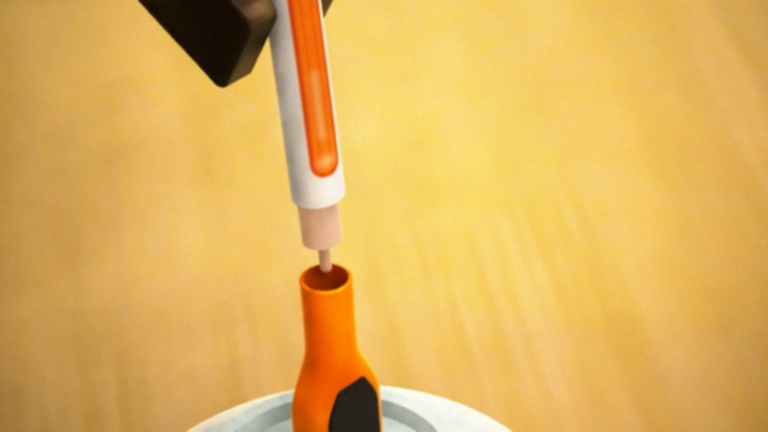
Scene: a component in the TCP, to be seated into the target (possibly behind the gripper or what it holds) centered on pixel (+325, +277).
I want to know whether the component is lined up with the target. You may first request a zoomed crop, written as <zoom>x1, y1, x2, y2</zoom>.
<zoom>230, 100, 450, 320</zoom>
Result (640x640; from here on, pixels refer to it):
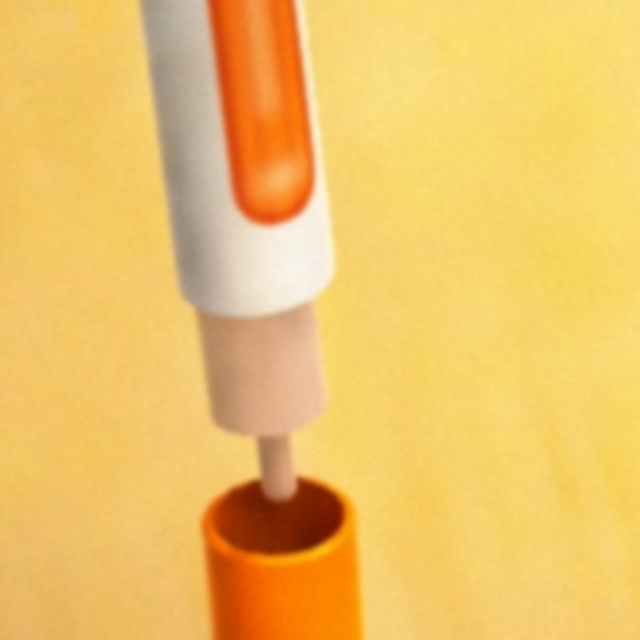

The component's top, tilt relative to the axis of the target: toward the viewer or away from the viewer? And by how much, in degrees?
Away, 3°

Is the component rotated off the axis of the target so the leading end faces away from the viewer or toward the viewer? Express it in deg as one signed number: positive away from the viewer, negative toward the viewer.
-3

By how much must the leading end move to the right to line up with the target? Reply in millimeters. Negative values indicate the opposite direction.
-0.3

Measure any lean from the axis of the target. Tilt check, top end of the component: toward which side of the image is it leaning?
Left

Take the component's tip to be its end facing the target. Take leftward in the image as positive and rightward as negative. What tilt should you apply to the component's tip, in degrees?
3°
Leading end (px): (281, 498)
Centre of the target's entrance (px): (278, 516)
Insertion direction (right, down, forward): [0.05, 0.83, 0.56]
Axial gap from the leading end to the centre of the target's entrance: 1.4 mm
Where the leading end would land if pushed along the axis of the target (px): (282, 515)
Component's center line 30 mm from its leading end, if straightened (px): (252, 116)
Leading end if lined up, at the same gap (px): (277, 499)
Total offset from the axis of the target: 0.3 mm
